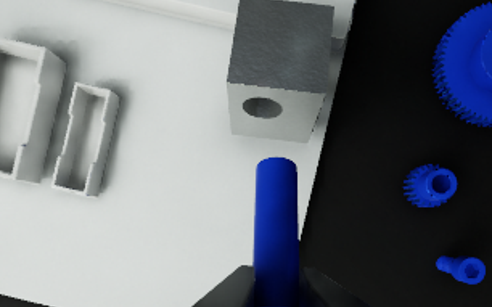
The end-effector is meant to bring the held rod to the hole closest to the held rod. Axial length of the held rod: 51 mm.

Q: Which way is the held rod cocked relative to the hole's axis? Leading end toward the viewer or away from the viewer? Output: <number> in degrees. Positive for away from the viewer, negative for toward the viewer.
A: 13.5
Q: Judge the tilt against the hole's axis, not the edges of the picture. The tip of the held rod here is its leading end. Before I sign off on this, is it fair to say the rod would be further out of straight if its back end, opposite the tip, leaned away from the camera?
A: No
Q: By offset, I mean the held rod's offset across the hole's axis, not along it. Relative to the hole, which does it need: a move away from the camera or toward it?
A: away
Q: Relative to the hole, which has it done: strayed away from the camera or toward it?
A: toward
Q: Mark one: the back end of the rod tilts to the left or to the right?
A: right
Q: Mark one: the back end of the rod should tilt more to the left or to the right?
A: left
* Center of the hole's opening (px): (262,108)
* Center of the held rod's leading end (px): (276,167)
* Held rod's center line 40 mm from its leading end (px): (275,279)
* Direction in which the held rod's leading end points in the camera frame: [0.03, -0.89, 0.45]
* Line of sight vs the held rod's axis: 56.1°
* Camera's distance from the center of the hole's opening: 16.6 cm
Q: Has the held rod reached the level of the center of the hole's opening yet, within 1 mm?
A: No
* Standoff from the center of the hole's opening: 33 mm
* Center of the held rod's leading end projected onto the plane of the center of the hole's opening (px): (286,81)
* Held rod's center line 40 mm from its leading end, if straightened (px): (262,283)
